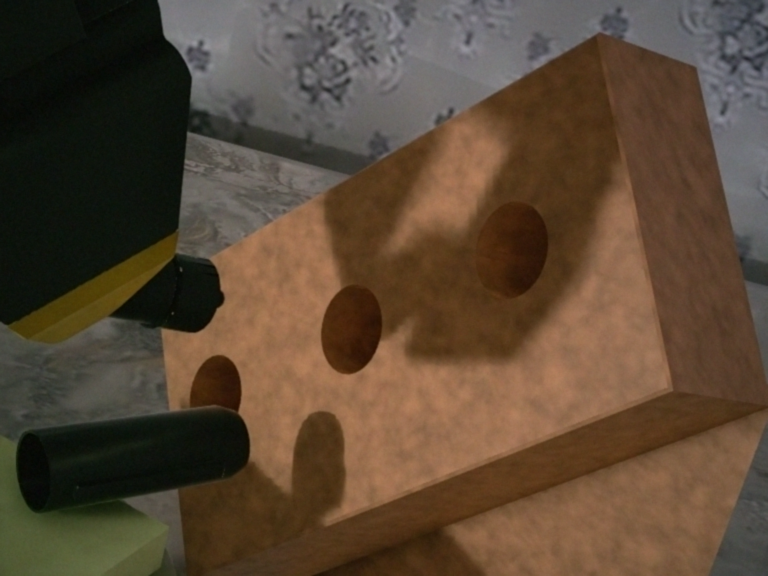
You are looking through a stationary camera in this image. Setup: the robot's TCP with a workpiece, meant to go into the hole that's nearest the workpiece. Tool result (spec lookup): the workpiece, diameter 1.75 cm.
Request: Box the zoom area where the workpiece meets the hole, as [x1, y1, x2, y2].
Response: [70, 120, 480, 530]
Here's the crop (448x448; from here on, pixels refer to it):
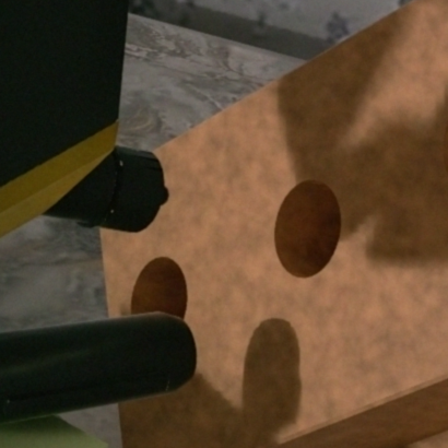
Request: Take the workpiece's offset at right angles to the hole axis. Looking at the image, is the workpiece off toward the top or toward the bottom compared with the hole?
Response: It's off toward the top of the image.
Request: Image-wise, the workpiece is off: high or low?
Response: High
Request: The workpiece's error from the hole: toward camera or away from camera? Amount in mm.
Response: Toward camera, 0.7 mm.
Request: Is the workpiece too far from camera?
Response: No
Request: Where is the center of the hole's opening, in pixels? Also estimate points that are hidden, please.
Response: [307, 228]
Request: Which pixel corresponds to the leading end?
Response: [166, 196]
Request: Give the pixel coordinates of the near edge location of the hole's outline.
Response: [340, 234]
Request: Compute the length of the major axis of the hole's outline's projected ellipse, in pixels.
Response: 99 px
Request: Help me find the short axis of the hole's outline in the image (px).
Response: 65 px
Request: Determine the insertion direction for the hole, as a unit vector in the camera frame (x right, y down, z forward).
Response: [0.73, 0.14, 0.67]
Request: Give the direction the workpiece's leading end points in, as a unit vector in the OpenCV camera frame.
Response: [0.72, 0.15, 0.67]
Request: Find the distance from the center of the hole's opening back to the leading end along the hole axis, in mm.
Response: 38.8 mm
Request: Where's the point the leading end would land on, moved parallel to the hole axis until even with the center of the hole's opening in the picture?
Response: [310, 220]
